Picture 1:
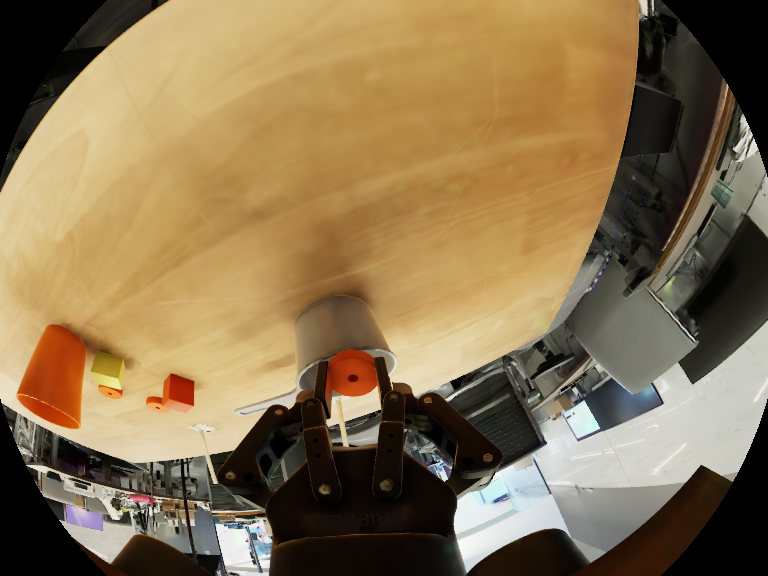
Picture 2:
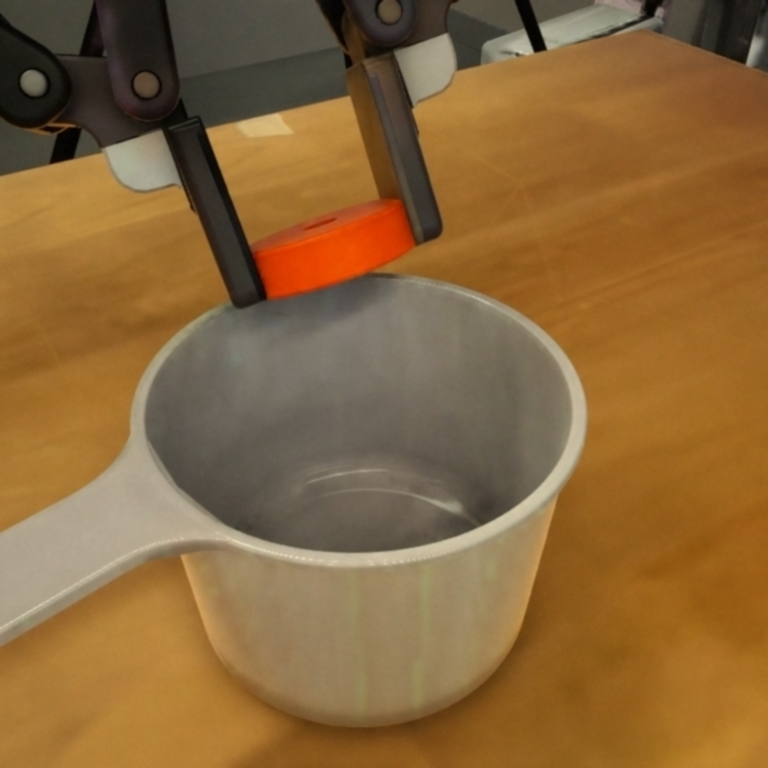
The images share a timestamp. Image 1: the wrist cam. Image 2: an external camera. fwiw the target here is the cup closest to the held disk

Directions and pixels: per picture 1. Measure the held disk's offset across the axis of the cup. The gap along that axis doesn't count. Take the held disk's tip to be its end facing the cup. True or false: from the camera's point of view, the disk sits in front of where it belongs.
True
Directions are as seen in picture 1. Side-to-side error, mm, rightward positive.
5.3 mm
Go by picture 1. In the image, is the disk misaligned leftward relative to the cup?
No
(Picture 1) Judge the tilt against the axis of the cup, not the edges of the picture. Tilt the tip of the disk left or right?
Left
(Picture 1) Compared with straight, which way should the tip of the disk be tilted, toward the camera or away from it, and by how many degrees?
Toward the camera, 26°
